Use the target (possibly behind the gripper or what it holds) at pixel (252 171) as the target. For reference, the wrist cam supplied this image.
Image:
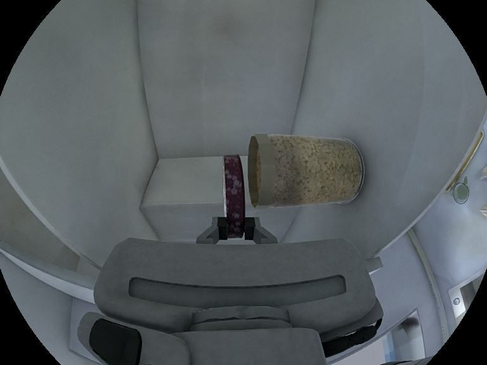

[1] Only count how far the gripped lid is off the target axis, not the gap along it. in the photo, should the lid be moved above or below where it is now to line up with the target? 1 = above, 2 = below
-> 1

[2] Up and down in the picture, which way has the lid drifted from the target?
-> Down
